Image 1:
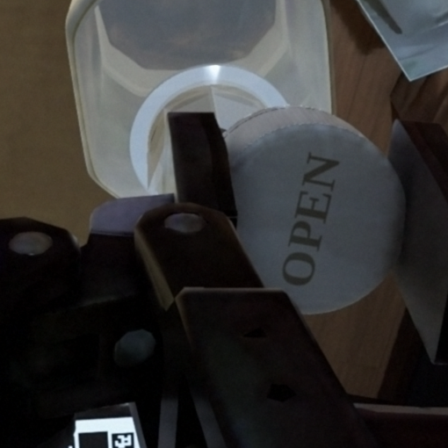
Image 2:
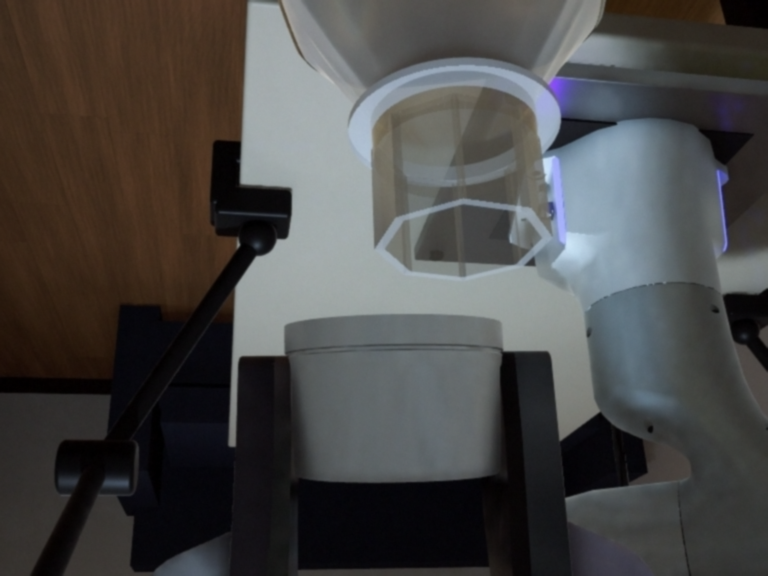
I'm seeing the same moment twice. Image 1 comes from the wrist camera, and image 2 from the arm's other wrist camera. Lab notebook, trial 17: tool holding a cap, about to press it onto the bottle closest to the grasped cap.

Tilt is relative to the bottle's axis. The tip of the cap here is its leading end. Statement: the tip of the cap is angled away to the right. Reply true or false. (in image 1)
false
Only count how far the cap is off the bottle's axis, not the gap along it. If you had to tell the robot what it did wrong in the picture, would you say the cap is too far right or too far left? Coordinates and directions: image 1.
I'd say it's too far right.
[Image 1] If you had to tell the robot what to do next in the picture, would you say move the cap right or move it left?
I'd say move it left.
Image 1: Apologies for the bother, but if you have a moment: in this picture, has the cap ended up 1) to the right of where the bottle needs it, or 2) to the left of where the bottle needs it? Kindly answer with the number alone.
1
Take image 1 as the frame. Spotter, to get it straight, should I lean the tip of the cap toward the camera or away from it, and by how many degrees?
Toward the camera, 15°
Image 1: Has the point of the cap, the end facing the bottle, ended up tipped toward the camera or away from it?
Away from it
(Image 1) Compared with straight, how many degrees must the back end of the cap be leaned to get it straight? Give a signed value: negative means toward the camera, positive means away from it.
+15°
